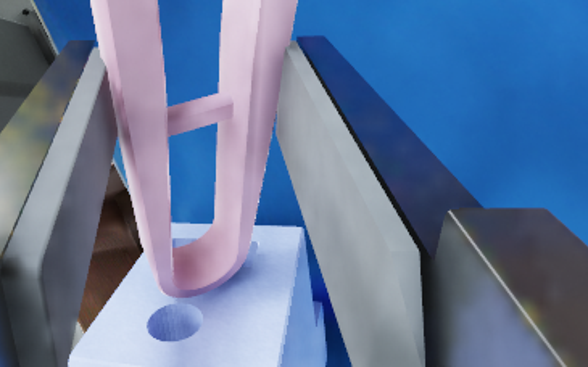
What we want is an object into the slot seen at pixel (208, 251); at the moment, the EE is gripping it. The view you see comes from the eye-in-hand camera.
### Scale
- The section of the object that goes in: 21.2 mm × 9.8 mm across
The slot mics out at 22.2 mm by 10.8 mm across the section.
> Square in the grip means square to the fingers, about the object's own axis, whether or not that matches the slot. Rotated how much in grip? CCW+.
+22°
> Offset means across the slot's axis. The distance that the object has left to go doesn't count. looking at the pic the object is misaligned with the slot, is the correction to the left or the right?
to the right
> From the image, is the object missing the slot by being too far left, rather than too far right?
Yes
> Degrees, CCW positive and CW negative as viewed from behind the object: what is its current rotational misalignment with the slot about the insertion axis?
38°
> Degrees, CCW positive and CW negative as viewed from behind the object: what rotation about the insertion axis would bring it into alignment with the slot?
-38°
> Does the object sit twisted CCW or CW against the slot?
It sits twisted 38° CCW.
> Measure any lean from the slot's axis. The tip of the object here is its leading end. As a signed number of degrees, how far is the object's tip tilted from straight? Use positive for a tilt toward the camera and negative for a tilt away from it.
-28°
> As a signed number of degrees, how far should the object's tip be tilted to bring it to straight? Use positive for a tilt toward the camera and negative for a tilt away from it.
+28°
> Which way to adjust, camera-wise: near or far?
Far.
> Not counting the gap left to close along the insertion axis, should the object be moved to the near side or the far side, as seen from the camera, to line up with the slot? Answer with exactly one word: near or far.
far
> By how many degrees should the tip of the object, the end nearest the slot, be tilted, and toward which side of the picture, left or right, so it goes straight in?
5° to the right
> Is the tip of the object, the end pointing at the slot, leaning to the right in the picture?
No
